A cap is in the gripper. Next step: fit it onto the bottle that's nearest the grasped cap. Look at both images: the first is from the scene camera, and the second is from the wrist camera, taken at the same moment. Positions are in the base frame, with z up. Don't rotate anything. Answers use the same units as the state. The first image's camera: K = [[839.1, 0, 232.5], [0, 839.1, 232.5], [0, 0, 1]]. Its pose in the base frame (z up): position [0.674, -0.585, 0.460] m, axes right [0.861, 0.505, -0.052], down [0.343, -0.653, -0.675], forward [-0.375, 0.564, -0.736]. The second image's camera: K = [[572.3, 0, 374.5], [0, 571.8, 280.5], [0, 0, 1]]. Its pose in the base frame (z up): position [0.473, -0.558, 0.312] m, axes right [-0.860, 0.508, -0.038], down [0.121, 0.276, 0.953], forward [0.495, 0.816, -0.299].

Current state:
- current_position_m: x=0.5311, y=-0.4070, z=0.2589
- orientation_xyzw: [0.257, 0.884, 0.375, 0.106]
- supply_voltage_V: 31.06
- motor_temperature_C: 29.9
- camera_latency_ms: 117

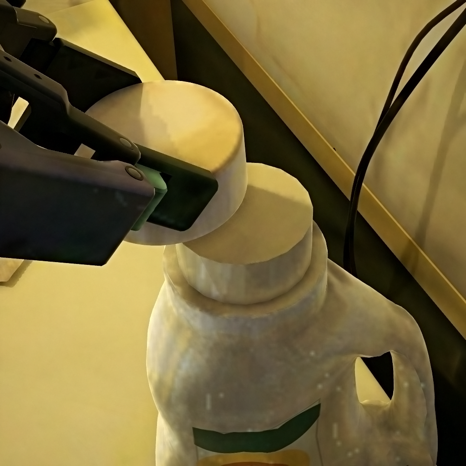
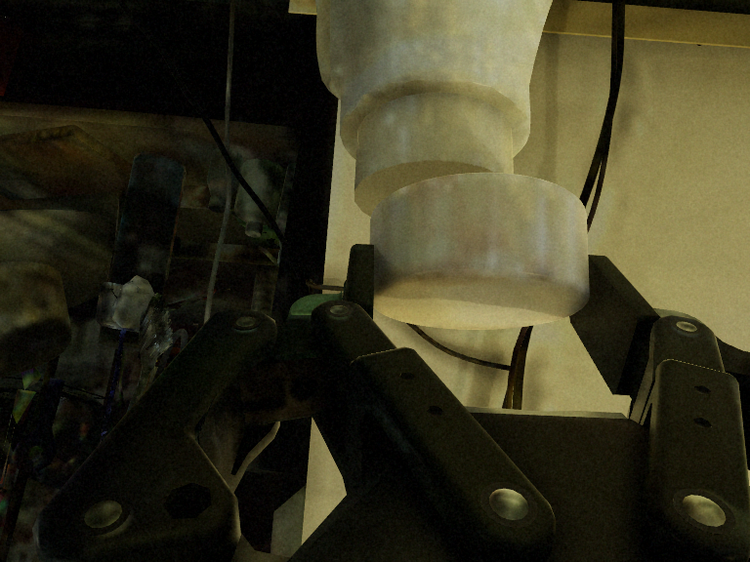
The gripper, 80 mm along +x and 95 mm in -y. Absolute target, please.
x=0.6111, y=-0.5020, z=0.2589
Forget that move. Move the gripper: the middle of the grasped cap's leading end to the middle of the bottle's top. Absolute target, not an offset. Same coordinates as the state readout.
x=0.5530, y=-0.3894, z=0.2402
